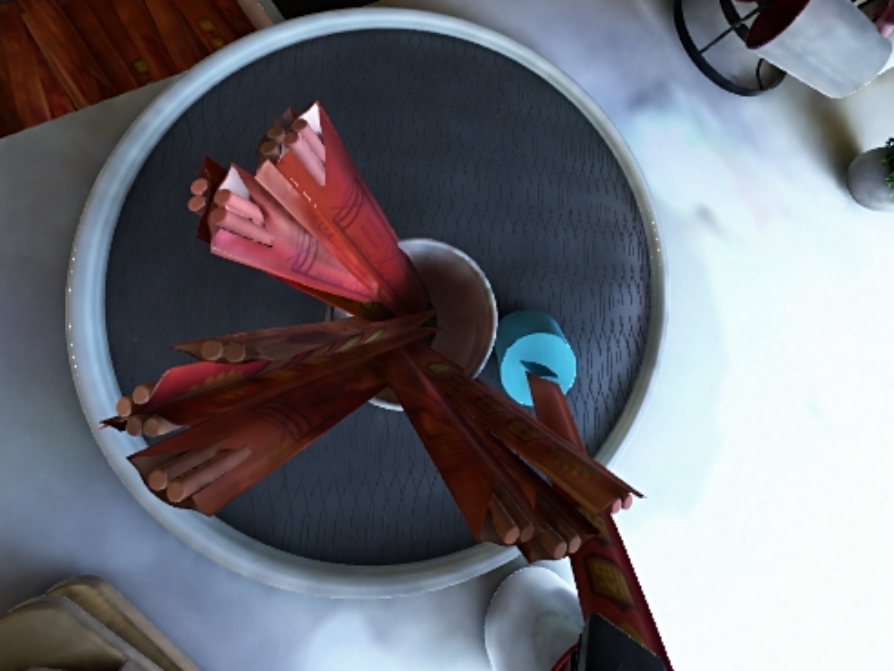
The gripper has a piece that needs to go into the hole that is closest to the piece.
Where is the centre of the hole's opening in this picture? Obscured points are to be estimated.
(538, 369)

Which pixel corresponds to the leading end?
(541, 376)

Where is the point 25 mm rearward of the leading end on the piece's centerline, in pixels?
(545, 391)

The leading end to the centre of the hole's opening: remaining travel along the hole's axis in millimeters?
Unclear at this size: roughly 0 to 22 mm. A closer look would settle it.

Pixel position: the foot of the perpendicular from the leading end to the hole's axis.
(538, 370)

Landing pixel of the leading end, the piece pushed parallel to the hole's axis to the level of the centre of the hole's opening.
(540, 375)

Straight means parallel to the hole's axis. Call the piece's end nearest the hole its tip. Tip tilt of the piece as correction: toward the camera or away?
As correction, the tip should be tilted 5° toward the camera.

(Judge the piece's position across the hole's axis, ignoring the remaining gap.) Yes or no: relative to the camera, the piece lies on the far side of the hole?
Yes
